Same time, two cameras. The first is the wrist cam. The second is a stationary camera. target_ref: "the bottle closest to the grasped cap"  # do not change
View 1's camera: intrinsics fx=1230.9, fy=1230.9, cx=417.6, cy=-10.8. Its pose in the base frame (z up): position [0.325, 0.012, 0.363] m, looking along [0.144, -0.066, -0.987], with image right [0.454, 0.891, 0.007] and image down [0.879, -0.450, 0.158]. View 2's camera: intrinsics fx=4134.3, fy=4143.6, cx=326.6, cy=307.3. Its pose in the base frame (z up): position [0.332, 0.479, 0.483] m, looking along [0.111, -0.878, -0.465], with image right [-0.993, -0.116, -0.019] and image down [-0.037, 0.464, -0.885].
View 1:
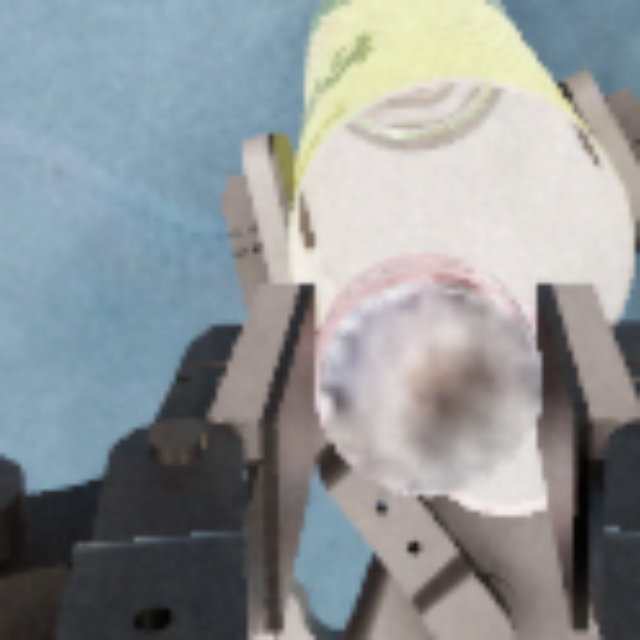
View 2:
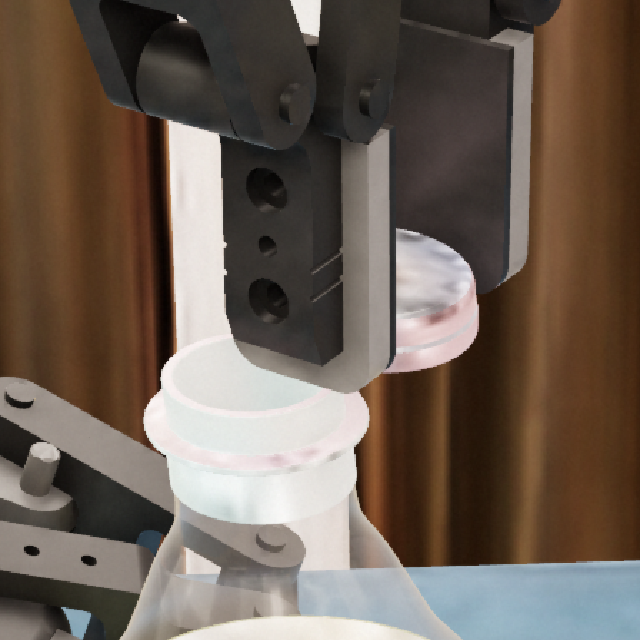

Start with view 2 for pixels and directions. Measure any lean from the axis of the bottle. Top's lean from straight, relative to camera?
2° toward the camera.

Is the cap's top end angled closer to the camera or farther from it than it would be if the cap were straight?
It's angled closer to the camera.

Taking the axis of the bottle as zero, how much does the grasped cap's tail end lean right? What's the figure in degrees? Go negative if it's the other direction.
4

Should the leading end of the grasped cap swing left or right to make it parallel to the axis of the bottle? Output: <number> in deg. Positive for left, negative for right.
-4

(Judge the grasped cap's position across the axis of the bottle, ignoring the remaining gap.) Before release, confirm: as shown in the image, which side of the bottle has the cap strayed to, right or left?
Right

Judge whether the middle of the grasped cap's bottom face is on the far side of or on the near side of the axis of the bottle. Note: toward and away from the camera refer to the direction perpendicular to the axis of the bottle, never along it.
Far side

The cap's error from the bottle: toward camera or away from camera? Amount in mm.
Away from camera, 1.9 mm.
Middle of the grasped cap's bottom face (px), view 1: (425, 361)
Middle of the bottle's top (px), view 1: (508, 431)
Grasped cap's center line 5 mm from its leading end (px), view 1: (425, 377)
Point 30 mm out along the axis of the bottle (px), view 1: (530, 572)
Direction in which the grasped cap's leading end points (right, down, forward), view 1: [0.01, -0.08, 1.00]
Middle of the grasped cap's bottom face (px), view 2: (374, 321)
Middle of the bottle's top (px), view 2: (251, 372)
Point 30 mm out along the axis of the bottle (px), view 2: (245, 175)
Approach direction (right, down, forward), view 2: [0.02, 0.88, 0.47]
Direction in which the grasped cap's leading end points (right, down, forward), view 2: [-0.06, 0.87, 0.49]
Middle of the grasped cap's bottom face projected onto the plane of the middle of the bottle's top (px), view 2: (375, 362)
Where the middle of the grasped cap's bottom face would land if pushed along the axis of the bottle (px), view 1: (425, 339)

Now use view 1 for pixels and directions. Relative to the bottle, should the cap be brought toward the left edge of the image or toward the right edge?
It should be brought toward the right edge.

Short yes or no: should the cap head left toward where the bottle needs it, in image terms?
No
